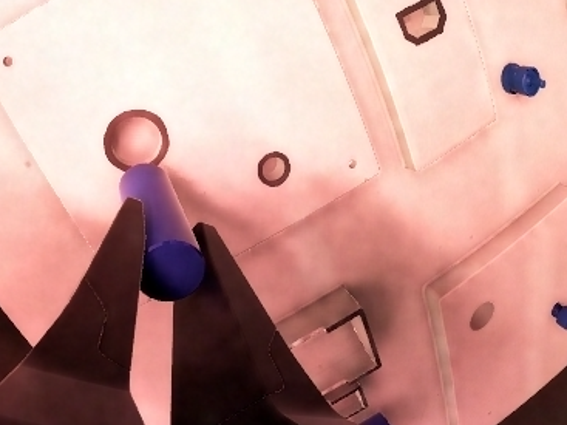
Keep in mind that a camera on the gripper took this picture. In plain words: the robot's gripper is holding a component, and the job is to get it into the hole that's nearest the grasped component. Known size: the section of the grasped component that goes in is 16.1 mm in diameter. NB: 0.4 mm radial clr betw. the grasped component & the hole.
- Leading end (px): (144, 186)
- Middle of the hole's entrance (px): (136, 142)
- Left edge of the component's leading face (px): (118, 188)
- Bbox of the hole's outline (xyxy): [110, 116, 161, 167]
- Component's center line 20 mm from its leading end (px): (152, 214)
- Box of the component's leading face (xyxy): [119, 162, 169, 210]
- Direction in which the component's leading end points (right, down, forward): [-0.17, -0.35, 0.92]
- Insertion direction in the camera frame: [-0.13, -0.28, 0.95]
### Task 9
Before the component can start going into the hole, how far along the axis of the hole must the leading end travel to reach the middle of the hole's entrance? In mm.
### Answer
Unclear when looking along the axis: probably 3 to 20 mm. A side view would help.
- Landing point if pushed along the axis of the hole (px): (141, 175)
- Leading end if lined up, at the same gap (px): (138, 151)
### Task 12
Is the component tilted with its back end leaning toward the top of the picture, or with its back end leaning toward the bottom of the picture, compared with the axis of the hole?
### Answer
Down
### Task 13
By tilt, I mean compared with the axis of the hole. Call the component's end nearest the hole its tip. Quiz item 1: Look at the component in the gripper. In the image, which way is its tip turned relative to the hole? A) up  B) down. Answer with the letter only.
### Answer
A
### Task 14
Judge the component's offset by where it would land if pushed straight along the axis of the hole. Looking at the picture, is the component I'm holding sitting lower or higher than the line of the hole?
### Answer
lower
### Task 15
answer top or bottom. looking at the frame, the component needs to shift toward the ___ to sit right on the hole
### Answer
top
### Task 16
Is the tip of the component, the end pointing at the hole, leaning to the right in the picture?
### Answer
No
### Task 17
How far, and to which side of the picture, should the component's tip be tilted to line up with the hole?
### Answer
2° to the right
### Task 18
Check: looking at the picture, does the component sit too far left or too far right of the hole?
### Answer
Too far right
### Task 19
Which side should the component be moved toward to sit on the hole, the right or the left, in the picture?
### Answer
left
